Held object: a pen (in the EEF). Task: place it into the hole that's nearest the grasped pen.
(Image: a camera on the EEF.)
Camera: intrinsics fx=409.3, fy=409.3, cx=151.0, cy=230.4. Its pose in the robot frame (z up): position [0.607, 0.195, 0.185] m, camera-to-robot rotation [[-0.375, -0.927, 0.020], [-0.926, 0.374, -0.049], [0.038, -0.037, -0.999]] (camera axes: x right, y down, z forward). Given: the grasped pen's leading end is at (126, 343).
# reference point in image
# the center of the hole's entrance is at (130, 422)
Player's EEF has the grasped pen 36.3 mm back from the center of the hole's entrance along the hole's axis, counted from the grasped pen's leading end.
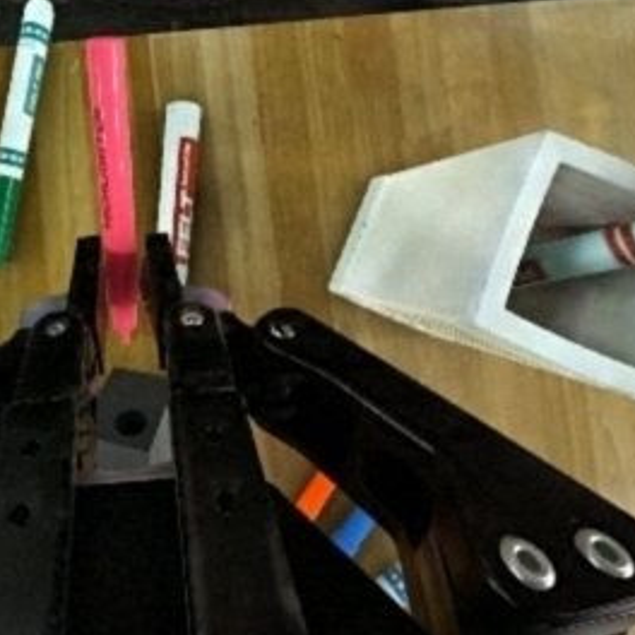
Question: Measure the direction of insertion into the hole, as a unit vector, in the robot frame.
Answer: [-0.87, 0.30, -0.39]
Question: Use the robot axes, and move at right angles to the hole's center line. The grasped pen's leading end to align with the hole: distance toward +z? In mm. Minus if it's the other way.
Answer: 0.0
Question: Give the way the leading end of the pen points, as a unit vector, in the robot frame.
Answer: [-0.80, 0.28, -0.52]
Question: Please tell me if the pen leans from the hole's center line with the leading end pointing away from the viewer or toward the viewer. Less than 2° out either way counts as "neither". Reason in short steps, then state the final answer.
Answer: If it were straight, the pen would be seen about 54° from end-on
It's seen about 45° from end-on
Its rear end leans 54 - 45 = 9° toward the viewer, so its leading end points away from the viewer
=> away
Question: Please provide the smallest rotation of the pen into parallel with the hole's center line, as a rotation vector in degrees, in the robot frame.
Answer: [3, 8, 0]
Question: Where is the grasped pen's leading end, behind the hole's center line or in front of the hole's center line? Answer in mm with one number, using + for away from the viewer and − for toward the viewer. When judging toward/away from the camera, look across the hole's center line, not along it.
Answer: 0.0
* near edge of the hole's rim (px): (131, 436)
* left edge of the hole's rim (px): (114, 424)
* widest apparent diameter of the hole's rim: 33 px
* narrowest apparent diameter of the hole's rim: 26 px
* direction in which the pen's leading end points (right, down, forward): [0.02, 0.87, 0.49]
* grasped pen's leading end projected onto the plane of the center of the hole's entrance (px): (131, 422)
